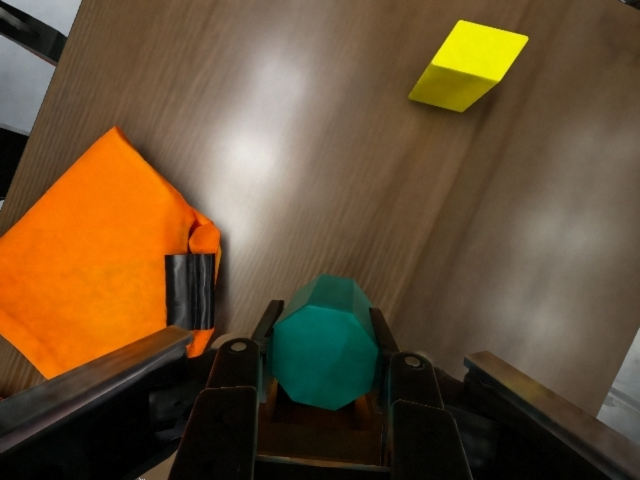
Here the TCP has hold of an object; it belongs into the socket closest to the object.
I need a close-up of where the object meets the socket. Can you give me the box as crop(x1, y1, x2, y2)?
crop(180, 210, 450, 480)
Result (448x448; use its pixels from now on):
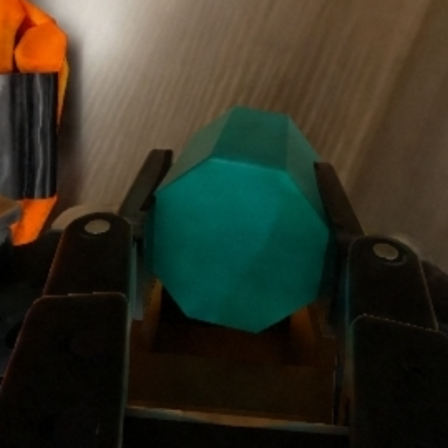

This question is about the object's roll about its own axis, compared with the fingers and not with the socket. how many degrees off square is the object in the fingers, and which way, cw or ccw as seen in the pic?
6° cw

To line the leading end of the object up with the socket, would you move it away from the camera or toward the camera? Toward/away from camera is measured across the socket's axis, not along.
away

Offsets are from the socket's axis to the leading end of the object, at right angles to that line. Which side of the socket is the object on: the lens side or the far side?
the lens side

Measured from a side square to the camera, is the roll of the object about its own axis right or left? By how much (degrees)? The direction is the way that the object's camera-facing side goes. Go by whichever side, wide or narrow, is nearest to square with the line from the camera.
left, 2 degrees

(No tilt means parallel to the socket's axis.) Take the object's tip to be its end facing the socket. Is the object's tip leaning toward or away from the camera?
It's leaning away from the camera.

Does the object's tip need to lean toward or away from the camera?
It needs to lean toward the camera.

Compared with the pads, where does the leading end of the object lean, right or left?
left

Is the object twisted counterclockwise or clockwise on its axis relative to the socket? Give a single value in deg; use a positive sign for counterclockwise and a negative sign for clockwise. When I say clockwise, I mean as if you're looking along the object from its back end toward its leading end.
-7

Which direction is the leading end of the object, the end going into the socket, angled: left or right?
left

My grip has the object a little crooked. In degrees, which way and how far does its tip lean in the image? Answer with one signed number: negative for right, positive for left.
3°

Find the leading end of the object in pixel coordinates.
(233, 269)

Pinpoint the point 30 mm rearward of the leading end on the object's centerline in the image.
(251, 160)

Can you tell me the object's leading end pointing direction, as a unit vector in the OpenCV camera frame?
[-0.14, 0.98, 0.16]

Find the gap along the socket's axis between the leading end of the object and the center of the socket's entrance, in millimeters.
11 mm

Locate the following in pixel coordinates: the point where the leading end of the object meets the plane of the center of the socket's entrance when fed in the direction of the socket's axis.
(229, 311)
